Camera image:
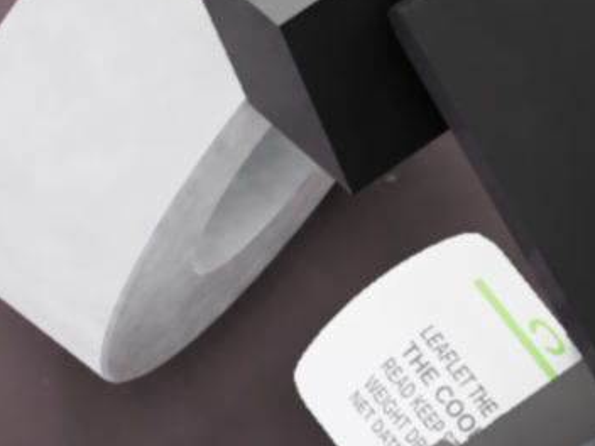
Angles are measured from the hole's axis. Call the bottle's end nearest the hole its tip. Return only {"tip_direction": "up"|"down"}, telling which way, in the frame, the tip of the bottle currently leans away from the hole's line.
{"tip_direction": "up"}
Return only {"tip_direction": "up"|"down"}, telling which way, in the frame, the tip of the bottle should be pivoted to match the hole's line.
{"tip_direction": "down"}
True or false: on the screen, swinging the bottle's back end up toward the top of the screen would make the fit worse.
False
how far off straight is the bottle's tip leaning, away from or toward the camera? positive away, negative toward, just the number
+5°
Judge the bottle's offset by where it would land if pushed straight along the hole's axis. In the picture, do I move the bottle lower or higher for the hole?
Move it higher in the picture.
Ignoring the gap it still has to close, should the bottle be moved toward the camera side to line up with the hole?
No
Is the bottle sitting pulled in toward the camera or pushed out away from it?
Pulled in toward the camera, 6.3 mm.
